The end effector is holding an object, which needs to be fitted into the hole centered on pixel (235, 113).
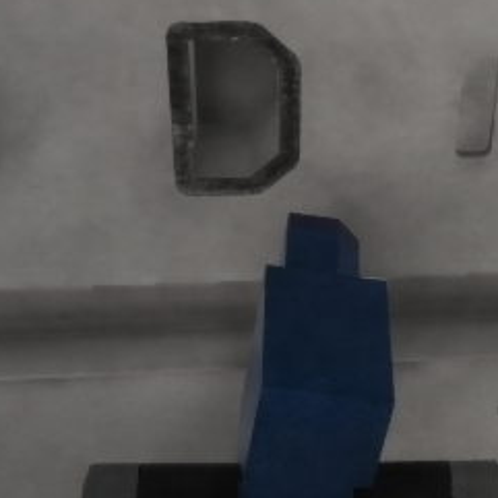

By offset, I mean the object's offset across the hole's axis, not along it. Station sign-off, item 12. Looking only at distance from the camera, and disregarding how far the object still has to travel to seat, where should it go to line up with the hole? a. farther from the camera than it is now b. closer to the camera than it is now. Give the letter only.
b
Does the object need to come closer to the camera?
Yes.
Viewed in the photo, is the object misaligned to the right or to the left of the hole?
Right
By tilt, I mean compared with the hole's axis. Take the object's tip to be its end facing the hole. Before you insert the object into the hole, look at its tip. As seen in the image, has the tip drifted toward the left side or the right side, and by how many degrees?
The right side, 5 degrees
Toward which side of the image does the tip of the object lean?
Right
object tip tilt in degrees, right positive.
5
